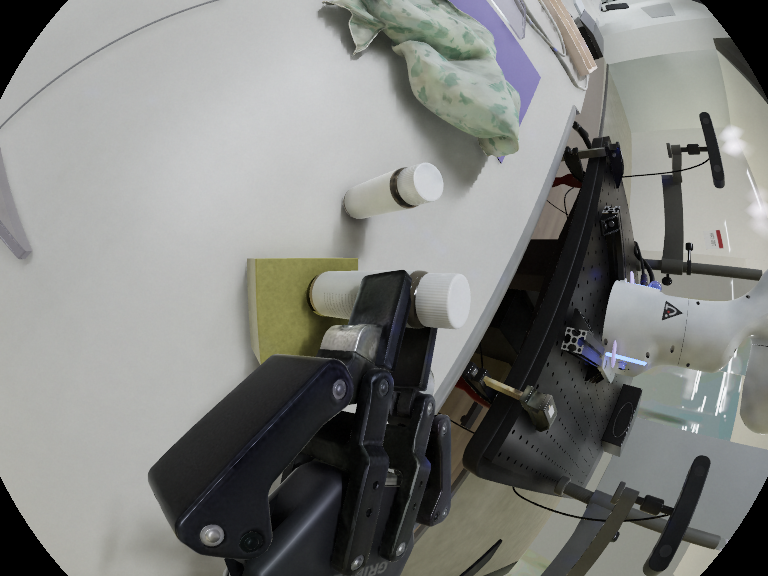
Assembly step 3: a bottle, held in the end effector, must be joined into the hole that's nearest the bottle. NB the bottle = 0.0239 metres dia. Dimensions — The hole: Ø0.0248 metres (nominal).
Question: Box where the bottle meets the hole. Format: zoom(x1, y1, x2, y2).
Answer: zoom(240, 180, 470, 410)
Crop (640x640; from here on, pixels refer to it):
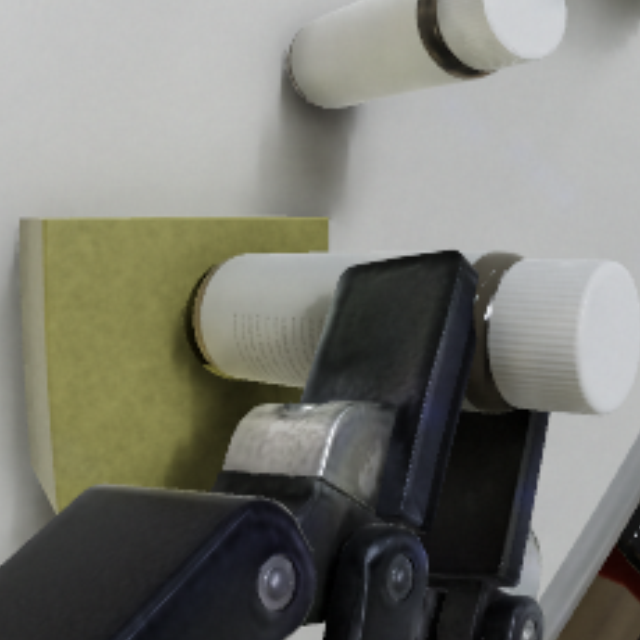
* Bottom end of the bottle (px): [237, 315]
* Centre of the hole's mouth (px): [243, 318]
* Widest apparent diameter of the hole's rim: 124 px
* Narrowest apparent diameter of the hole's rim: 113 px
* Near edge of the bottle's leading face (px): [191, 299]
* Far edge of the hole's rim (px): [296, 334]
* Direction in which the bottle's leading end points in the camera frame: [-0.77, -0.03, 0.63]
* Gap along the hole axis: 4.2 mm
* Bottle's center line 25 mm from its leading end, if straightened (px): [294, 332]
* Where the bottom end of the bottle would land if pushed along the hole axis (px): [230, 313]

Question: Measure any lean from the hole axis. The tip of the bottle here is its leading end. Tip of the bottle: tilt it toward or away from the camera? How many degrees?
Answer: Away, 16°

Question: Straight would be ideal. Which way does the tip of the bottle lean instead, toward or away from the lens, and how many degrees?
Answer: Toward the lens, 16°

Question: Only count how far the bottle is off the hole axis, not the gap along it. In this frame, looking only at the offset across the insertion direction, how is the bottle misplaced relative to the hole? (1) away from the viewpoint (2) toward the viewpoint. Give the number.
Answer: 2

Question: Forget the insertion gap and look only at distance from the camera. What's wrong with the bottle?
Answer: Too close to the camera.

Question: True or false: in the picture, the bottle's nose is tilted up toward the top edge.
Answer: False

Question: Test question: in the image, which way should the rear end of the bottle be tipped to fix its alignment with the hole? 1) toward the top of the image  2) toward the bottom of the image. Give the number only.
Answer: 2
